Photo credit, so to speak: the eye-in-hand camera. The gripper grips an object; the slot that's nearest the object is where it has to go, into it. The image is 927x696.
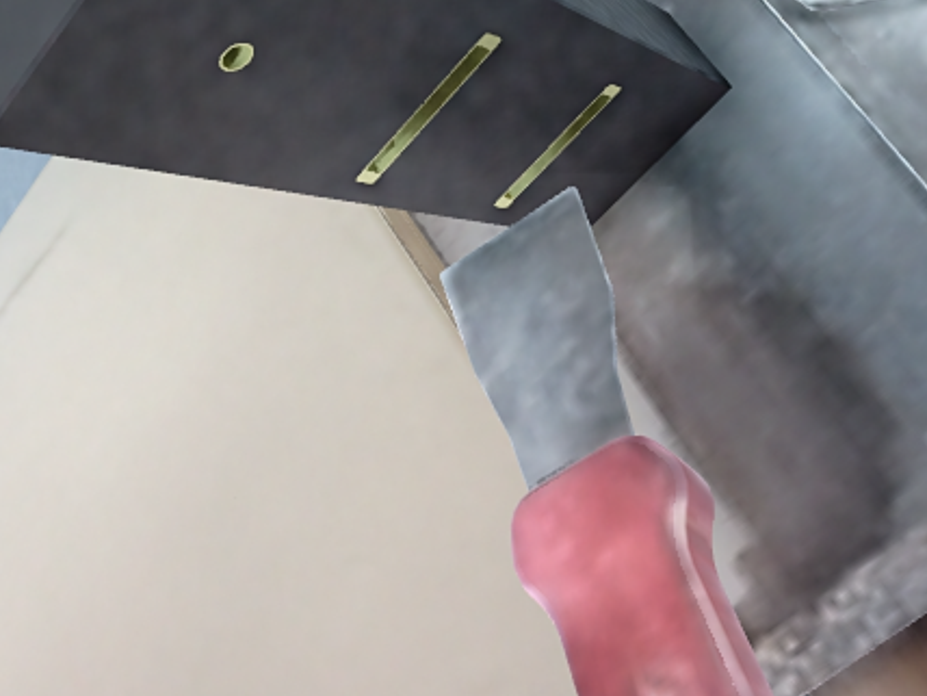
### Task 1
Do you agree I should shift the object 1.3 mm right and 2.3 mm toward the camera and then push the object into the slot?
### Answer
No. That move goes the wrong way. Tilt the object's tail end 11° right and 25° away from the camera, pivoting on its leading end. Twist it 12° counterclockwise, as seen from its tail end. Shift the object 1.3 mm right and 2.3 mm away from the camera. Then slide it straight in.
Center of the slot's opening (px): (427, 111)
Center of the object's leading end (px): (506, 230)
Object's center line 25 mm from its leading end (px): (540, 328)
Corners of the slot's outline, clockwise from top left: (477, 44), (491, 50), (380, 173), (364, 170)
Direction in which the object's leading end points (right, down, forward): [-0.25, -0.68, 0.69]
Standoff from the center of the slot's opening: 30.0 mm
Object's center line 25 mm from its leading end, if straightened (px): (586, 339)
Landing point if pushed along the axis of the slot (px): (417, 110)
